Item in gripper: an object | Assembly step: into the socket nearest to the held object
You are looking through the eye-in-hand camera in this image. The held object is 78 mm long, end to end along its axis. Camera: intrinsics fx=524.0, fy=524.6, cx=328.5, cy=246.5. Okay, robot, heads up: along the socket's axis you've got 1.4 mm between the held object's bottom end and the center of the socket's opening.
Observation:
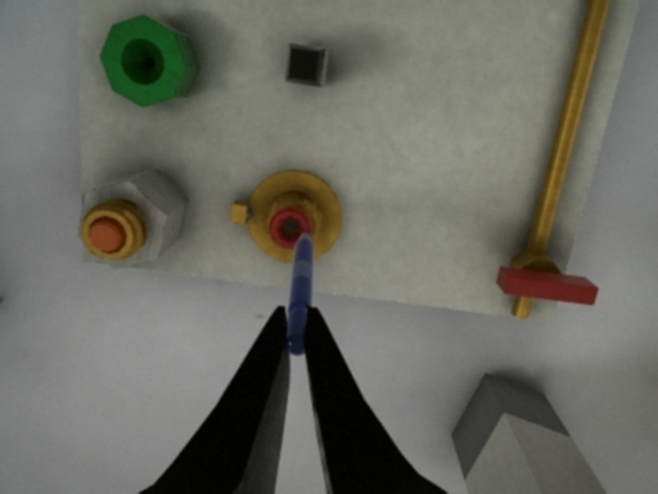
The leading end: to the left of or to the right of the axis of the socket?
Right

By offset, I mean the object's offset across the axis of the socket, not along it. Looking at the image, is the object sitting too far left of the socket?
No

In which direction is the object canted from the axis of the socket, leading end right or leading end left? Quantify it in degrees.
5° left

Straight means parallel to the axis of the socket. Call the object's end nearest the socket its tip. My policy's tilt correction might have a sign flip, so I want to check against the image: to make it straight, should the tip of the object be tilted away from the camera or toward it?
The tip should be tilted away from the camera.

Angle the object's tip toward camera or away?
away
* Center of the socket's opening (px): (289, 229)
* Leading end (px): (305, 236)
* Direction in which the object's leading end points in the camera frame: [-0.01, -0.44, 0.90]
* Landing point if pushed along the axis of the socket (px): (305, 235)
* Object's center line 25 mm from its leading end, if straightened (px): (299, 254)
